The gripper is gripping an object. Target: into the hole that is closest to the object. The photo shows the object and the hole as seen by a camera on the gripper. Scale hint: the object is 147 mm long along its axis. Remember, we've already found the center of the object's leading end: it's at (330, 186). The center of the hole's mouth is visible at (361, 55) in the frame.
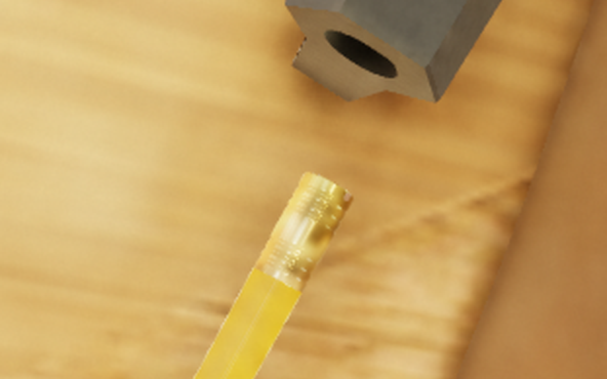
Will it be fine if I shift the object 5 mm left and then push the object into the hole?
No. Tilt the object's tail end 6° away from the camera, pivoting on its leading end. Then make that move, and push it straight in.
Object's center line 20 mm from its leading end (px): (254, 325)
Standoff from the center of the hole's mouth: 15 mm
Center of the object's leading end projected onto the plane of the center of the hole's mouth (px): (397, 74)
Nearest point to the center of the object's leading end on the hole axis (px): (297, 167)
